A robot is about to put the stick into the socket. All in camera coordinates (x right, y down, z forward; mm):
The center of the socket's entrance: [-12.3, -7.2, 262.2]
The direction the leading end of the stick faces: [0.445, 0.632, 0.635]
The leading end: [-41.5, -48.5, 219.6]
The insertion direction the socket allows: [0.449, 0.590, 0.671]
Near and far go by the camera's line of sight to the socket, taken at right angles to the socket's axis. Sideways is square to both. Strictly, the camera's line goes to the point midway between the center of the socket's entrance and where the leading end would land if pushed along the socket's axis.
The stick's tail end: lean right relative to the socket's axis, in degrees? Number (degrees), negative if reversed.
2
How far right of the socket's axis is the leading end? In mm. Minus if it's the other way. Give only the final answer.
1.9
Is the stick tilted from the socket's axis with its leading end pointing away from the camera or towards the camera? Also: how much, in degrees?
3 deg towards
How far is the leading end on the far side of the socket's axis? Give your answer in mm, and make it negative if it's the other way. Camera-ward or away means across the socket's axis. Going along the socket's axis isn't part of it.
2.3
